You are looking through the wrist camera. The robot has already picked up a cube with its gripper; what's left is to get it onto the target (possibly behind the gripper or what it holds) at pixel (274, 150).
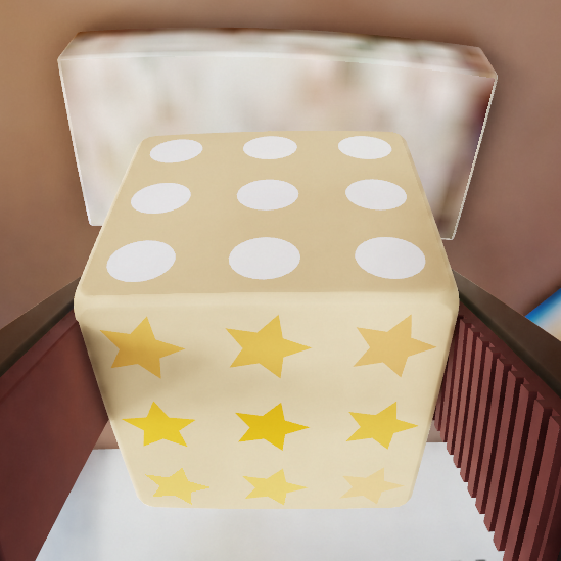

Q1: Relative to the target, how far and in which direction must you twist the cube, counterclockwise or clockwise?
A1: Twist it 3.4° clockwise.

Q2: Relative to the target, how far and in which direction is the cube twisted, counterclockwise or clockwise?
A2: It's twisted 3.4° counterclockwise.

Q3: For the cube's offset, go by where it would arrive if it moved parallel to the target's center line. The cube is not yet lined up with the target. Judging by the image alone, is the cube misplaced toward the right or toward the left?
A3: Toward the right

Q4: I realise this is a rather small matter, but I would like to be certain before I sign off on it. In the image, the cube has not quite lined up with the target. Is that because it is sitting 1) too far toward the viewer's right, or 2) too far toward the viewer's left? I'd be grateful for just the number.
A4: 1

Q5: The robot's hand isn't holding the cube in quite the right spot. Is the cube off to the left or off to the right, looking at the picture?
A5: It's off to the right.

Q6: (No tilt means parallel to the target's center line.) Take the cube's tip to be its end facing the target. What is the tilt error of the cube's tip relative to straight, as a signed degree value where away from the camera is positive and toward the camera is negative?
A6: +6.0°
